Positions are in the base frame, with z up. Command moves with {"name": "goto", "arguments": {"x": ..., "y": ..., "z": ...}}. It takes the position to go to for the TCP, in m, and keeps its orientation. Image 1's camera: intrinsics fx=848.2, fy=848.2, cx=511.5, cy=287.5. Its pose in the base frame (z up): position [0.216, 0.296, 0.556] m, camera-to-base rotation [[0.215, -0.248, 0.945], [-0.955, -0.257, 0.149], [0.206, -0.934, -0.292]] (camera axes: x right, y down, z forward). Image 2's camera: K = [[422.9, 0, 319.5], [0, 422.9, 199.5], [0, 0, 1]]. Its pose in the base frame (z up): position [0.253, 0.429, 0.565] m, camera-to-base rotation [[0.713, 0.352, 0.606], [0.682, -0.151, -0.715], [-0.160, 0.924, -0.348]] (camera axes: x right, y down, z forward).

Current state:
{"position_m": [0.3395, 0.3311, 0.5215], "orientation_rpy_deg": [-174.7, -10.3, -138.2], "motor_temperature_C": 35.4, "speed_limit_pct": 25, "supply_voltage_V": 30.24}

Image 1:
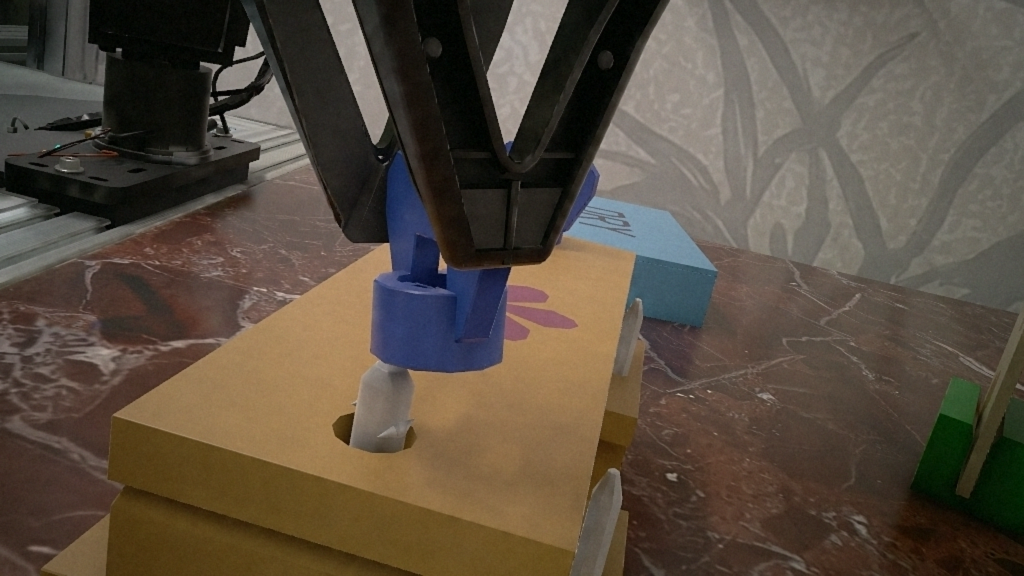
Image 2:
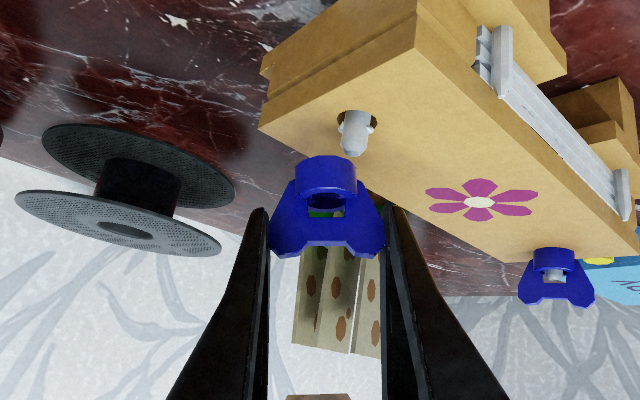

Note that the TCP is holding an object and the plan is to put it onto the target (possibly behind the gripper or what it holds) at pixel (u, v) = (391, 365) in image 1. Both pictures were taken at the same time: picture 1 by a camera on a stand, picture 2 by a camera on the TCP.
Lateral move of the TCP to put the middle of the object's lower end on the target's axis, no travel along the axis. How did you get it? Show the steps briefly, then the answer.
Now at [0.3395, 0.3311, 0.5215]
Move by [0.0038, 0.0084, 0.0000]
x: 0.3395 + 0.0038 = 0.3433
y: 0.3311 + 0.0084 = 0.3395
z: 0.5215 + 0.0000 = 0.5215
Answer: {"name": "goto", "arguments": {"x": 0.3433, "y": 0.3395, "z": 0.5215}}
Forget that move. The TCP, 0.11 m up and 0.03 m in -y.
{"name": "goto", "arguments": {"x": 0.3395, "y": 0.3011, "z": 0.6315}}
